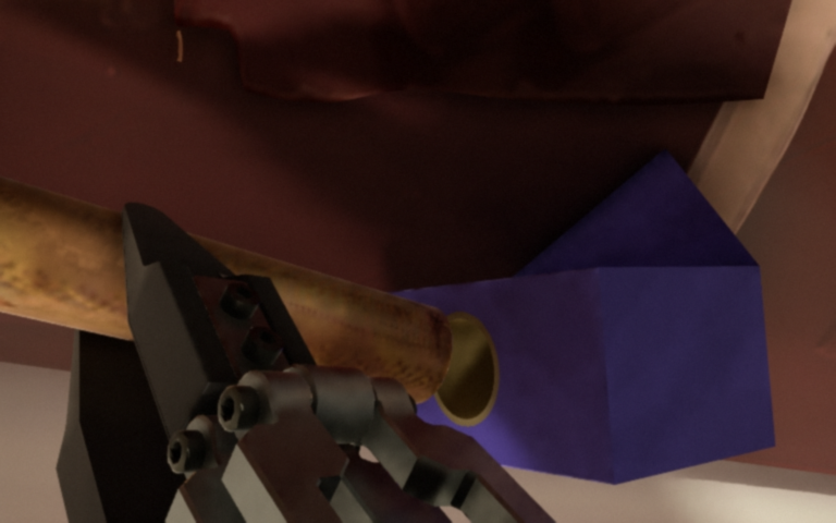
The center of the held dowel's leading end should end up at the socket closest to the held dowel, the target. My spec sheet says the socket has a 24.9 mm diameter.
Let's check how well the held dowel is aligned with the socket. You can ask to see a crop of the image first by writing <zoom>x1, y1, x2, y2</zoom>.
<zoom>200, 173, 550, 523</zoom>
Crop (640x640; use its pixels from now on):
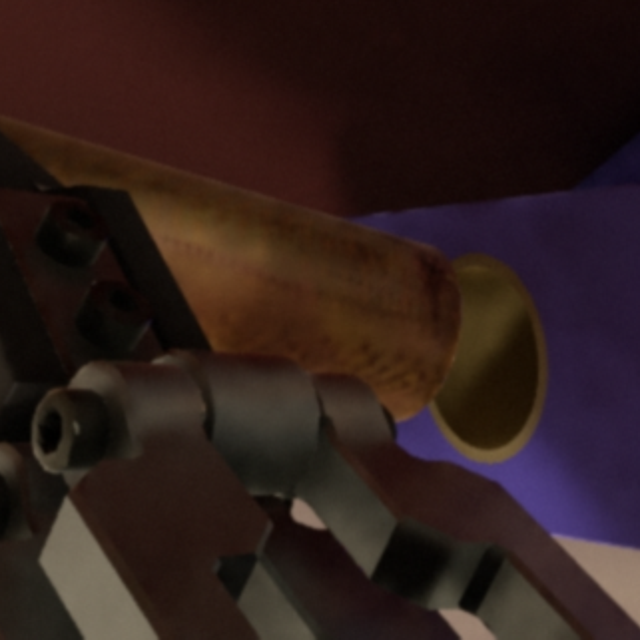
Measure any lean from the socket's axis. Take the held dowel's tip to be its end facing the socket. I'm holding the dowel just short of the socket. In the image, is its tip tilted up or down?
Down
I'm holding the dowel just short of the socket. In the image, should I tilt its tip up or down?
Up
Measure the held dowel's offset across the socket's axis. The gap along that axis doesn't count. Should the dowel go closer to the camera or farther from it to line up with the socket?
Farther
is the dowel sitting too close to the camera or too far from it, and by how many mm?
too close to the camera, 2.8 mm
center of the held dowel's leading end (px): (412,333)
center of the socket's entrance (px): (478,357)
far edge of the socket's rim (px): (424,361)
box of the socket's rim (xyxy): [424, 266, 538, 449]
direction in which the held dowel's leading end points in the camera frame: [0.81, 0.27, 0.51]
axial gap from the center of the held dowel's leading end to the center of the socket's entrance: 12.7 mm
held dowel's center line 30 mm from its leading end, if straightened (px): (207,350)
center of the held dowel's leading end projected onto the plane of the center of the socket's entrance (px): (488,327)
